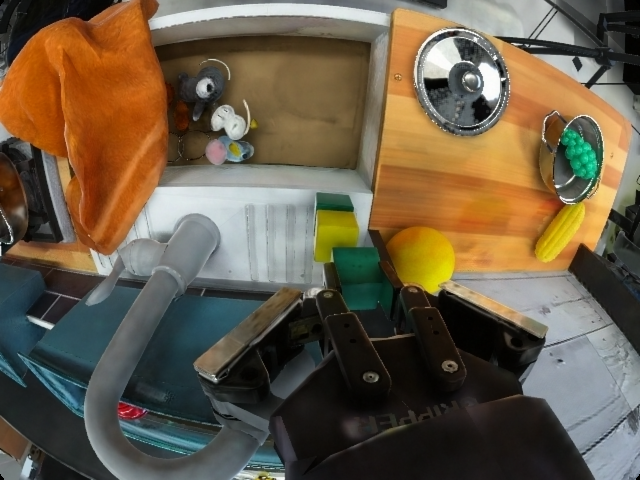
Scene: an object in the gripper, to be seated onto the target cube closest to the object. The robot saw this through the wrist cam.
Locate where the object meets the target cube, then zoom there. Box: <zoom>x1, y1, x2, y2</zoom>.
<zoom>290, 190, 420, 320</zoom>
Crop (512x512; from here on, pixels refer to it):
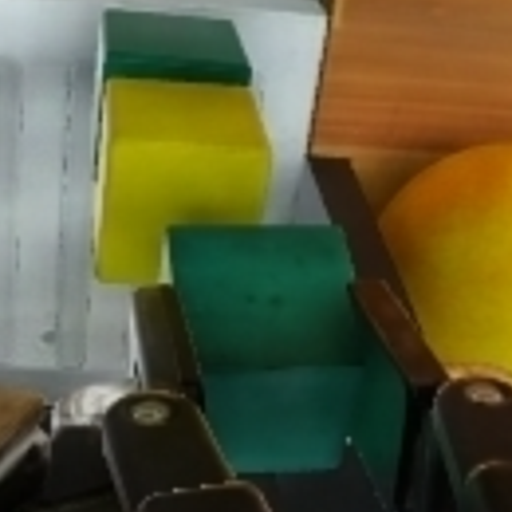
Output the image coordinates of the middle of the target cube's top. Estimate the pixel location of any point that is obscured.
(182, 222)
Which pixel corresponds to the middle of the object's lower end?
(242, 283)
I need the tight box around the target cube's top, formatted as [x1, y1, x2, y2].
[95, 144, 275, 293]
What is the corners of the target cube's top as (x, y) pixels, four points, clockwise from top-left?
(108, 144), (275, 154), (250, 293), (95, 286)
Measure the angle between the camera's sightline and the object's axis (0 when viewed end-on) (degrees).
50
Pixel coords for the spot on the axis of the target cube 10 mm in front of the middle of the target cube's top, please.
(187, 253)
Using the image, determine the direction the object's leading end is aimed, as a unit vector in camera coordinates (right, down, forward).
[-0.05, -0.69, 0.72]
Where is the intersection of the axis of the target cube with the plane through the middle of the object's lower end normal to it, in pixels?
(188, 260)
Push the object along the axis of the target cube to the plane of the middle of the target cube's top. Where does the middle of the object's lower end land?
(234, 245)
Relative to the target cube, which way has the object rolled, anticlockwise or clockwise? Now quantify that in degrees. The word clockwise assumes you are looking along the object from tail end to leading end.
2° anticlockwise
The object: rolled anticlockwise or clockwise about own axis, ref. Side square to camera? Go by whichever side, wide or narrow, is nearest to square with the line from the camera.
clockwise
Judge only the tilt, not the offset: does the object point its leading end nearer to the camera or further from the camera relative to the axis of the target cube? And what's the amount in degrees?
14° nearer
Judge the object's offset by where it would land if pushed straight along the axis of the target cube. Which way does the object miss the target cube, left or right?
right
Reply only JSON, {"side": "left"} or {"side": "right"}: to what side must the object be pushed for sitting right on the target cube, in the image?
{"side": "left"}
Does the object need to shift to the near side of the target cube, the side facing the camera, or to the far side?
near
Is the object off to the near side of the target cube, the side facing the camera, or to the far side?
far
